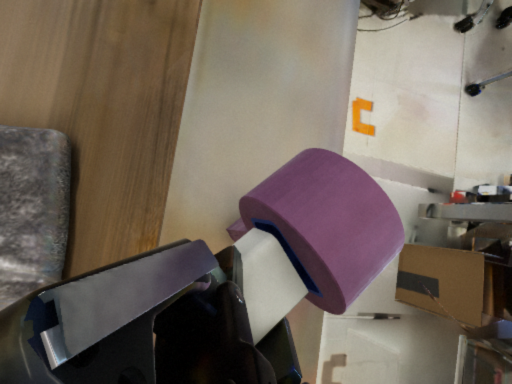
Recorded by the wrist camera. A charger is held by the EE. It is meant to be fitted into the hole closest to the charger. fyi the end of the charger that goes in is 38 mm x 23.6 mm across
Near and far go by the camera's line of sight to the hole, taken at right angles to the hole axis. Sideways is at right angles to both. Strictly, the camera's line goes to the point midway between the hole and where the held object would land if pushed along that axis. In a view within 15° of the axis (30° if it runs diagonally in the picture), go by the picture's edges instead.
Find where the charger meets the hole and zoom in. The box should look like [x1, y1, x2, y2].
[220, 210, 350, 340]
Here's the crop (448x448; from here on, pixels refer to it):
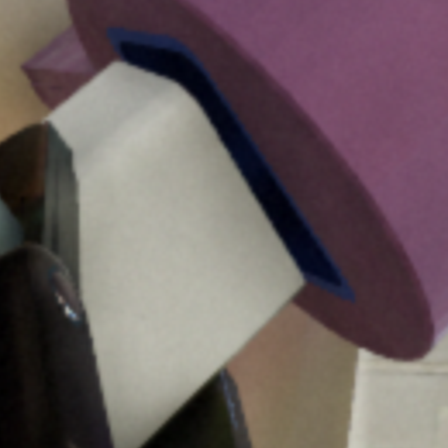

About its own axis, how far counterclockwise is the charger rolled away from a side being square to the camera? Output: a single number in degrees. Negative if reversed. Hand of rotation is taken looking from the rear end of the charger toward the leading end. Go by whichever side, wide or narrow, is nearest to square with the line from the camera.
-31

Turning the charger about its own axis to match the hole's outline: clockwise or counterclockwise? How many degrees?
6° counterclockwise

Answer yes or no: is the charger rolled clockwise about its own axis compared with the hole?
Yes

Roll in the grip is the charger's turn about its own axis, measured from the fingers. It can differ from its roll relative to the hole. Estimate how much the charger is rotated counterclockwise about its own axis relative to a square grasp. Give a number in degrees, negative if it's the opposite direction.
-2
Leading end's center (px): (212, 169)
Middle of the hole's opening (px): (225, 159)
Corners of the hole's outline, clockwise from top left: (111, 39), (189, 52), (353, 294), (254, 246)
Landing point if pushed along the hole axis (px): (224, 158)
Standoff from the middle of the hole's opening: 2.4 mm
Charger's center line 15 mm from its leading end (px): (133, 239)
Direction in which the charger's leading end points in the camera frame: [0.75, -0.58, 0.31]
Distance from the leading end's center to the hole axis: 0.3 mm
